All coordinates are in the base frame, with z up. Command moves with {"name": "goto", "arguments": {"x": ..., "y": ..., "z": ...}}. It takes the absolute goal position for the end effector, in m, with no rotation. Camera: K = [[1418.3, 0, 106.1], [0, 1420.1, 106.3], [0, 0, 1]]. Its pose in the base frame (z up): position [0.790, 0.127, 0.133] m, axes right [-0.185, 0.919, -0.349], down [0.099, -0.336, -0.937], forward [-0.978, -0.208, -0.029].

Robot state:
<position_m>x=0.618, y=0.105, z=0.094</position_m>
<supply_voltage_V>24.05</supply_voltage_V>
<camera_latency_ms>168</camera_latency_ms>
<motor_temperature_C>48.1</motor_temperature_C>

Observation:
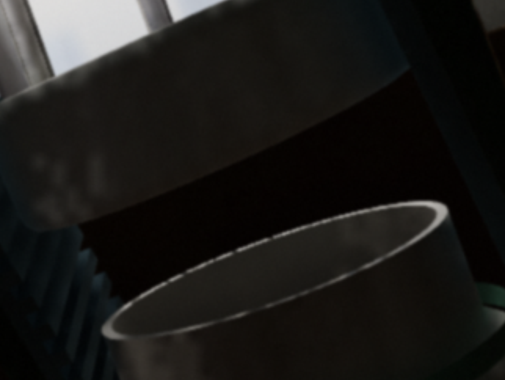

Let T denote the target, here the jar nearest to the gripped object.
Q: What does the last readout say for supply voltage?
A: 24.05 V
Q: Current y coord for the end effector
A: 0.105
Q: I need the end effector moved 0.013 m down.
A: {"name": "goto", "arguments": {"x": 0.618, "y": 0.105, "z": 0.081}}
